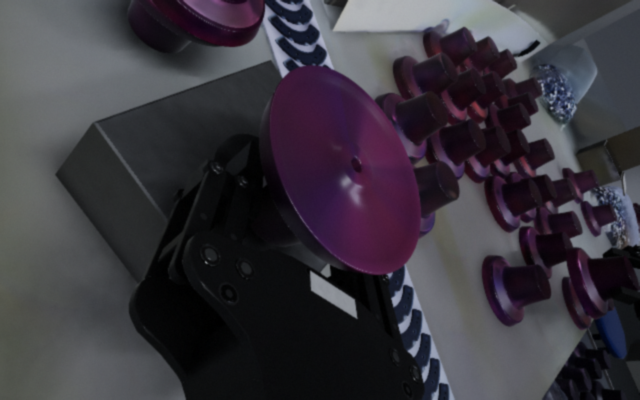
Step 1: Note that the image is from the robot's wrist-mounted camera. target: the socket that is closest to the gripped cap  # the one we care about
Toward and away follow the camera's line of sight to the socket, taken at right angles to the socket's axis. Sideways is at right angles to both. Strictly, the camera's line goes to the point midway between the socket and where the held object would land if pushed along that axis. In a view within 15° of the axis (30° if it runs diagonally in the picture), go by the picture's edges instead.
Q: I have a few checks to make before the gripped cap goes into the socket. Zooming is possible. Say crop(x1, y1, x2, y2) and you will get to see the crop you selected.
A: crop(160, 80, 450, 370)
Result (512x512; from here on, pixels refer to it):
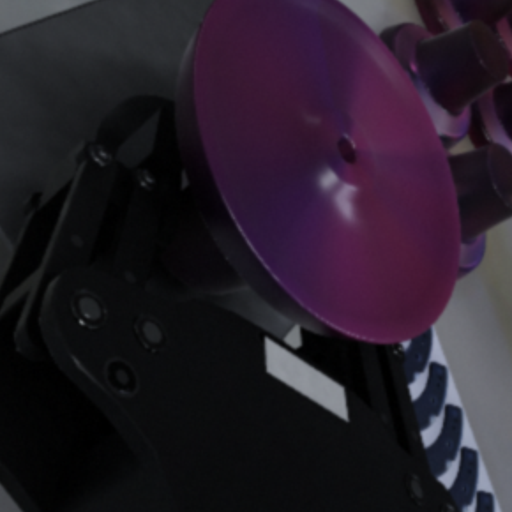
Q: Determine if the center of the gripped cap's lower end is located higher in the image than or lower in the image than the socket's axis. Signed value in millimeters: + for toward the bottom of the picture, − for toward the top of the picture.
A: 14.9
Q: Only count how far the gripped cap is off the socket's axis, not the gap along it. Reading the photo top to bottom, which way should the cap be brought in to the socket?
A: Toward the top
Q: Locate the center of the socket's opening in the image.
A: (171, 174)
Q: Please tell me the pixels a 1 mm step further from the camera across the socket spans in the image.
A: 2.7
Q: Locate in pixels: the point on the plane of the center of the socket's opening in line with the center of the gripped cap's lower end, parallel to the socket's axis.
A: (166, 242)
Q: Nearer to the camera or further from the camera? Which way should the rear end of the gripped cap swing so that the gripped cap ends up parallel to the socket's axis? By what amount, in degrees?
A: Nearer, 1°
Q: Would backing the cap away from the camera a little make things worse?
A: No
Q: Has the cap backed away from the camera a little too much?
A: No
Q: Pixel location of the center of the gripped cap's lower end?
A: (204, 222)
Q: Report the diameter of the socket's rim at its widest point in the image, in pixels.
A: 175 px
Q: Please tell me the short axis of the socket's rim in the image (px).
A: 127 px
